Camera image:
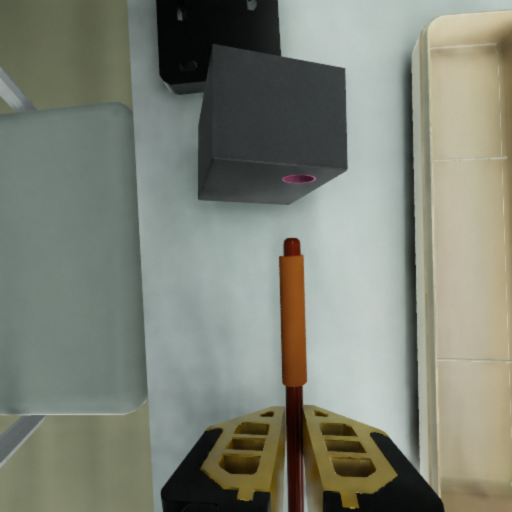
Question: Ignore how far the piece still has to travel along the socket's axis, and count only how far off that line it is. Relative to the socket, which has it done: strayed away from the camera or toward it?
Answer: away
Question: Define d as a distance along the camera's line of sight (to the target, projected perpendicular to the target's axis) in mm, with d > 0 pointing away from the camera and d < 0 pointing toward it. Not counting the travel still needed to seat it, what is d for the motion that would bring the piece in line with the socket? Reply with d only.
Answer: -3.6
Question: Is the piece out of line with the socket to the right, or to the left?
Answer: left
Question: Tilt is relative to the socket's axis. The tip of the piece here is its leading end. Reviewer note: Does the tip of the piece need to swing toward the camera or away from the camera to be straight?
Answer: The tip needs to swing 3° away from the camera.
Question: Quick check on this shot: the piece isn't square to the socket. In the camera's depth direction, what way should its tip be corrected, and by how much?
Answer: Away from the camera, 3°
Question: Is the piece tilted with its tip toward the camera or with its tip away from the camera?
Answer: It's tilted 3° with its tip toward the camera.
